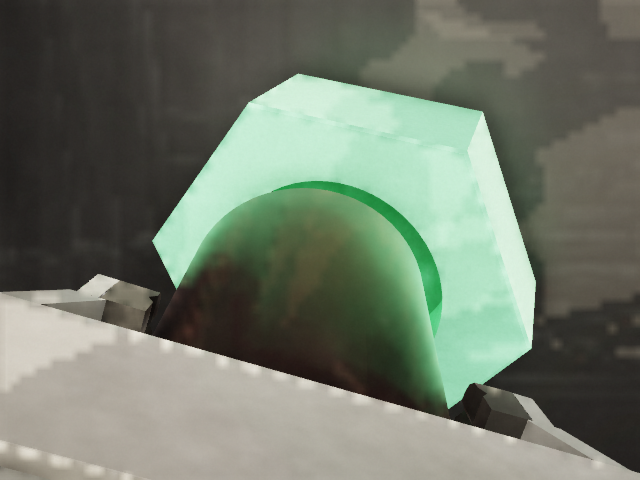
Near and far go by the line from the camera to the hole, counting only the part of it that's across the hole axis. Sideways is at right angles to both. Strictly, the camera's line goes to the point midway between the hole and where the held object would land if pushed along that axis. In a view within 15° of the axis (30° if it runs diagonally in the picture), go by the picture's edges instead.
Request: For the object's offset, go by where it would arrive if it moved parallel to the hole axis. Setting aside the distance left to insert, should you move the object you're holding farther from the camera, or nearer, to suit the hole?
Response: Farther
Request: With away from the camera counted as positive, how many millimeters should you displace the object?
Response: 2 mm
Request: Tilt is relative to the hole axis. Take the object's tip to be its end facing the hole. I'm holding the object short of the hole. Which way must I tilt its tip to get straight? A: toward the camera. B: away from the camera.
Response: A
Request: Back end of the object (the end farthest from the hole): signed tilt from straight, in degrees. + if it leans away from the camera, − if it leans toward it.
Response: -9.2°
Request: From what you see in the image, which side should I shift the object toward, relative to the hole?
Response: The right
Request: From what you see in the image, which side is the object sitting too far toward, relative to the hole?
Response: The left
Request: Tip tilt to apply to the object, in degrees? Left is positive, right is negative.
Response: -12.5°
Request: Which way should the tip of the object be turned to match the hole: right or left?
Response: Right
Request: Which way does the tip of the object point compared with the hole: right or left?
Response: Left
